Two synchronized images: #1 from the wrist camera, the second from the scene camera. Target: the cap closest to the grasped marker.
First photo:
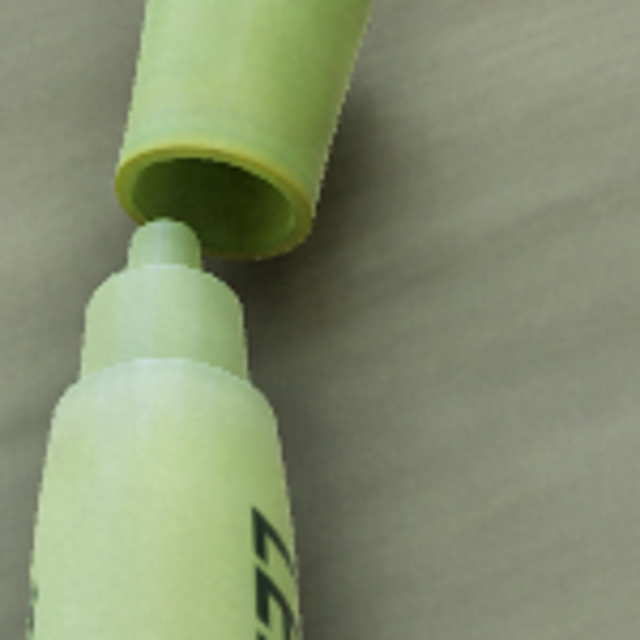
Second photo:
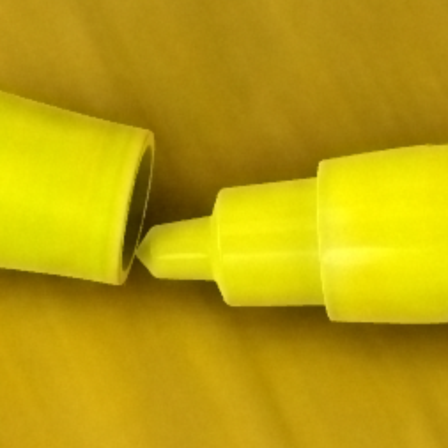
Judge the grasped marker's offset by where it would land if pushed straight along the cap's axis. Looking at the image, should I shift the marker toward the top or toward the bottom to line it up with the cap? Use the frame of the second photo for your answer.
Shift it toward the top of the image.

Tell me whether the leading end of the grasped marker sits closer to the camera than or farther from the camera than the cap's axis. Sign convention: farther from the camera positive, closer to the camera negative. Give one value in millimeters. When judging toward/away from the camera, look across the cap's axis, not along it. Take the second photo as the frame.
-0.1

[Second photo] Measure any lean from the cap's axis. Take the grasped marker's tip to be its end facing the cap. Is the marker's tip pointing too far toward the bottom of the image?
Yes
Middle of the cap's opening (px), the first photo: (212, 205)
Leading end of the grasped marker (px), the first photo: (164, 222)
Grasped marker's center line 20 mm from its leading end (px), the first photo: (164, 435)
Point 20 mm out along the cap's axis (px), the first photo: (159, 439)
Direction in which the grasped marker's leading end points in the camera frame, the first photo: [0.05, -0.64, 0.76]
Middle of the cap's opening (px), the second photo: (136, 208)
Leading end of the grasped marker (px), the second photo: (134, 253)
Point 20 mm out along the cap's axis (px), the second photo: (333, 247)
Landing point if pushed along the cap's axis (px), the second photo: (127, 252)
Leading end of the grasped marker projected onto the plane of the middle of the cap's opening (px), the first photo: (166, 214)
